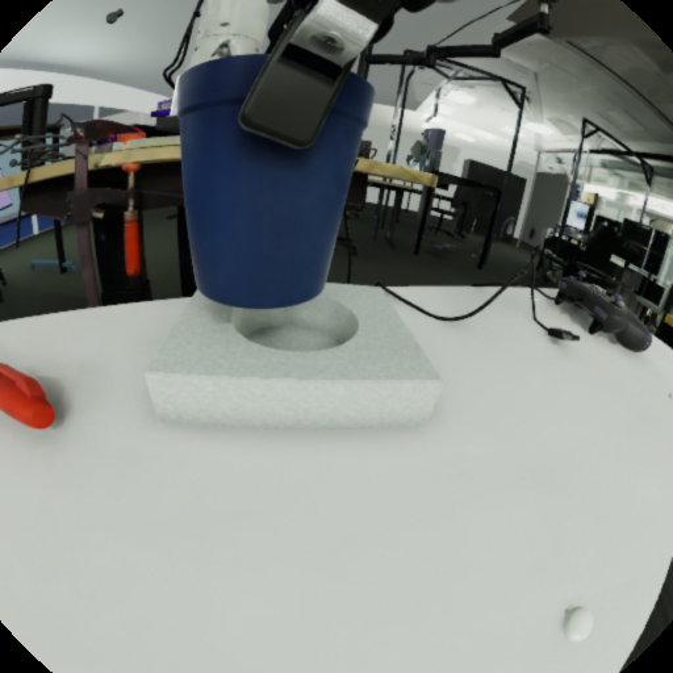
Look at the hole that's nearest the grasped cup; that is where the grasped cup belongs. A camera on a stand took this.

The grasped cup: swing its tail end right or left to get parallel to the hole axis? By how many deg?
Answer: 0 degrees
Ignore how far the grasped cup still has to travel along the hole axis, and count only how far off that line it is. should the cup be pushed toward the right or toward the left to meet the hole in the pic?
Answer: toward the right
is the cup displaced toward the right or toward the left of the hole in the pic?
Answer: toward the left
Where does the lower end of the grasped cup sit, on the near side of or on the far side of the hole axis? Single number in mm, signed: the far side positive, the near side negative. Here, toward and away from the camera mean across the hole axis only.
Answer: -4.8
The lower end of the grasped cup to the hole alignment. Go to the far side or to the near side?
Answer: far side
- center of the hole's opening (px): (295, 316)
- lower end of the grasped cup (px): (260, 283)
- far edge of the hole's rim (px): (293, 291)
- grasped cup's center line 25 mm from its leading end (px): (262, 227)
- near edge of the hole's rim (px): (297, 351)
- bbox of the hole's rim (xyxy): [231, 291, 358, 351]
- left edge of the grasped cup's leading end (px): (199, 282)
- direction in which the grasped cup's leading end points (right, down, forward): [-0.12, 0.86, 0.50]
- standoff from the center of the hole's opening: 17.8 mm
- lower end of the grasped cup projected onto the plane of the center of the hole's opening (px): (259, 319)
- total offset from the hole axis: 17.5 mm
